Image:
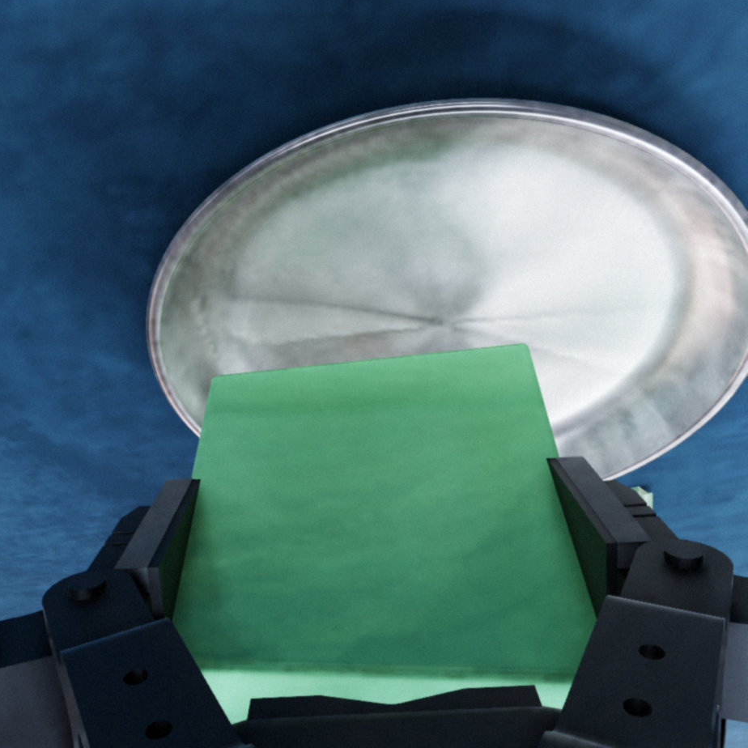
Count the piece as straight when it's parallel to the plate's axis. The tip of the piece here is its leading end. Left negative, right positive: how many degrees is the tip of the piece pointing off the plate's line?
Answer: -4°

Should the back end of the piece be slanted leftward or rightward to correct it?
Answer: It should be slanted leftward.

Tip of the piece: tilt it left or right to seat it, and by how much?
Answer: Right by 4°

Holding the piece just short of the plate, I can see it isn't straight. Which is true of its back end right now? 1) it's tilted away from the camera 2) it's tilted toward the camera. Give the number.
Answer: 2

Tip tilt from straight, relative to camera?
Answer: 14° away from the camera.

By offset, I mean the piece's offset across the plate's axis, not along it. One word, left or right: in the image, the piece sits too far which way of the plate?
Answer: left

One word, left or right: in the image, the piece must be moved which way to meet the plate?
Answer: right

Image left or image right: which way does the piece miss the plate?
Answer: Image left

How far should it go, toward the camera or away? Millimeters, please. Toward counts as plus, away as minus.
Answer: +18.3 mm
